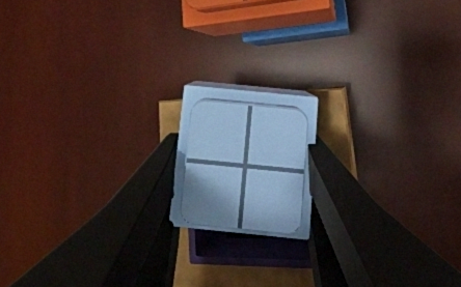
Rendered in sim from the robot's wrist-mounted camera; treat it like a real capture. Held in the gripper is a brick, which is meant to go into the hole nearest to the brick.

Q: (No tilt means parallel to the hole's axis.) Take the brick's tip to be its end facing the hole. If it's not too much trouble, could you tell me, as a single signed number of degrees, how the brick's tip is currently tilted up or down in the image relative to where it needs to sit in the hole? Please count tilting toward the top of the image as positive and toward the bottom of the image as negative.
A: +2°
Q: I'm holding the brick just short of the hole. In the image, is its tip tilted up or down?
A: Up
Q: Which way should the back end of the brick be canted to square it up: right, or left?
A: It should be canted left.
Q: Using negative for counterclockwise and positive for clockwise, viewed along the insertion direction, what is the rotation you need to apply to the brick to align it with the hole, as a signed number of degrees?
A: -10°
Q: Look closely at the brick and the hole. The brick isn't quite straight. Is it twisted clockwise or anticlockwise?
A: clockwise
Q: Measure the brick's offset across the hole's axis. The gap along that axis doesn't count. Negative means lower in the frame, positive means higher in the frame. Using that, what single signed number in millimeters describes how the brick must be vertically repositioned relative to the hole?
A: -14.0 mm
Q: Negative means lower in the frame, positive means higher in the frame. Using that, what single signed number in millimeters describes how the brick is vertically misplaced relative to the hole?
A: +14.0 mm
